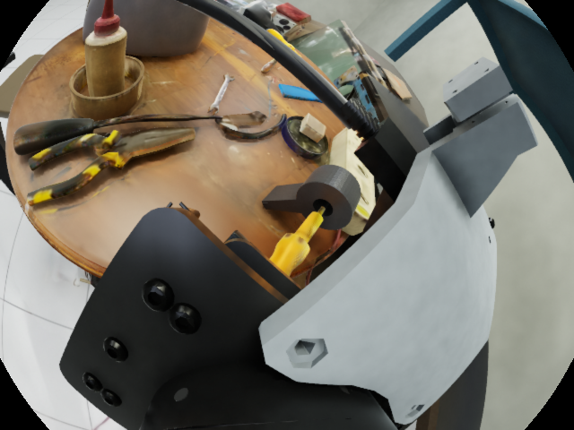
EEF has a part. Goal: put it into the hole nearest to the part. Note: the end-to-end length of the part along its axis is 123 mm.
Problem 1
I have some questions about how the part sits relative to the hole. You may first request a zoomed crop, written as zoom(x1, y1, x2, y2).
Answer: zoom(270, 170, 370, 270)
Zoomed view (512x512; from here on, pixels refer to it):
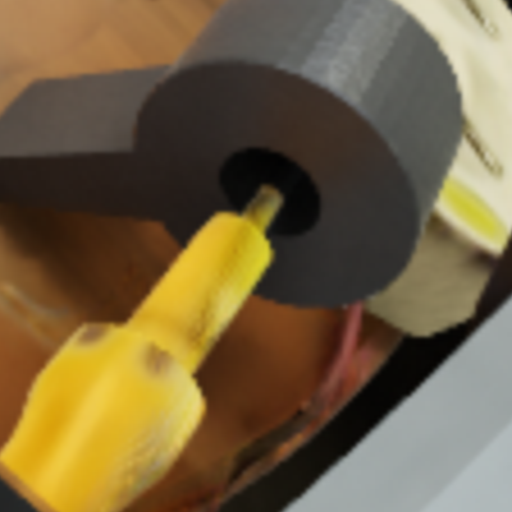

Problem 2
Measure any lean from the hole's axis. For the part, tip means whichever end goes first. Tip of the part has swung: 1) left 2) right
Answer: 2

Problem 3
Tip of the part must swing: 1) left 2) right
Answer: 1

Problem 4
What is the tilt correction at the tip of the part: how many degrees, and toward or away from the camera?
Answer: 4.2° away from the camera

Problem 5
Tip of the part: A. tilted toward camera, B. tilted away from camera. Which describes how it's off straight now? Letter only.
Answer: A

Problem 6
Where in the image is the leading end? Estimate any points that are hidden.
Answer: x=271, y=197

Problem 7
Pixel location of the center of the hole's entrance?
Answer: x=269, y=193

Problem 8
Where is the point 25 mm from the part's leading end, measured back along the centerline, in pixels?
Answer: x=194, y=305

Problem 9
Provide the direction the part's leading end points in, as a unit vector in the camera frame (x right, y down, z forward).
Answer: [0.54, -0.64, 0.55]

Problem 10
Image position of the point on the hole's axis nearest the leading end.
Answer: x=268, y=194

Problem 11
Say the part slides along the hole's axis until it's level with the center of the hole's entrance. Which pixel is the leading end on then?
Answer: x=271, y=195

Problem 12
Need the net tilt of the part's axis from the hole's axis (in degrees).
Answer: 5.1
